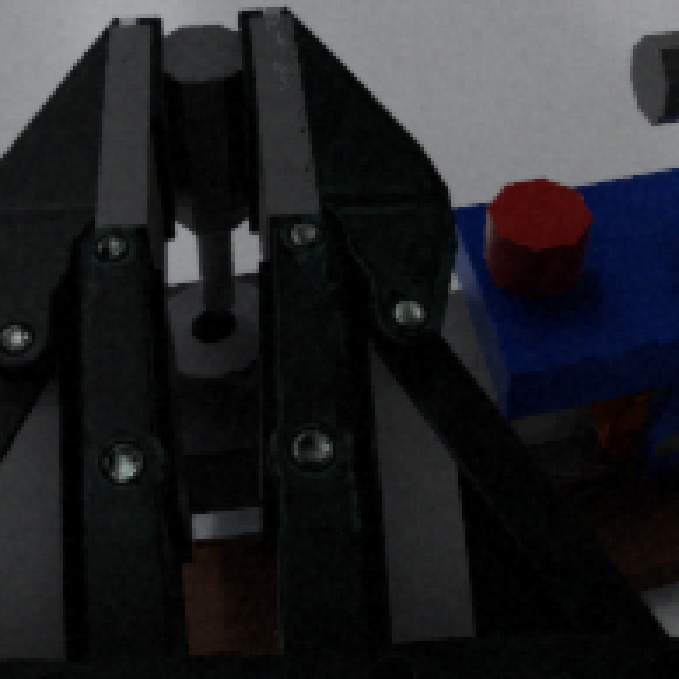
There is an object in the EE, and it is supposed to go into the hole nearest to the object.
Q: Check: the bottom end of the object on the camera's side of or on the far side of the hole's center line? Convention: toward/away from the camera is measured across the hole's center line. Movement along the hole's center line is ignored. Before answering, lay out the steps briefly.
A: Bottom at (218, 303), hole at (213, 326)
Gap along the axis ≈ 4.1 mm
Pushed straight in, it lands at (222, 317)
Its miss has a component of 5.8 px away from the camera
Scale that way ≈ 3.98 px/mm
Offset = 5.8 / 3.98 = 1.5 mm
Answer: far side
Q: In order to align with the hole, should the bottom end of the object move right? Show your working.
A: Bottom at (218, 303), hole at (213, 326)
Gap along the axis ≈ 4.1 mm
Pushed straight in, it lands at (222, 317)
Its miss has a component of 10.4 px right
Scale that way ≈ 5.35 px/mm
Offset = 10.4 / 5.35 = 1.9 mm
Answer: no
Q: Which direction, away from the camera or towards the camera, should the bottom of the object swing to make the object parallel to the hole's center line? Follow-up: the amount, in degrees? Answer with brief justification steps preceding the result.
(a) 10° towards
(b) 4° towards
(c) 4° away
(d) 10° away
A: Bottom at (218, 303)
50 mm back along its center line: (203, 84)
If it were straight, that would be at (163, 78)
The difference has a component of 13.6 px towards the camera
At about 3.67 px/mm, that's 13.6 / 3.67 = 3.7 mm
Its tail end leans asin(3.7 / 50) = 4° that way, so its bottom points away from the camera
Answer: b
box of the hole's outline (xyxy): [194, 311, 233, 341]
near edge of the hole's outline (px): (217, 340)
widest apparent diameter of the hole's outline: 39 px
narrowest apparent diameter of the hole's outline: 29 px
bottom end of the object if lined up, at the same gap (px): (210, 311)
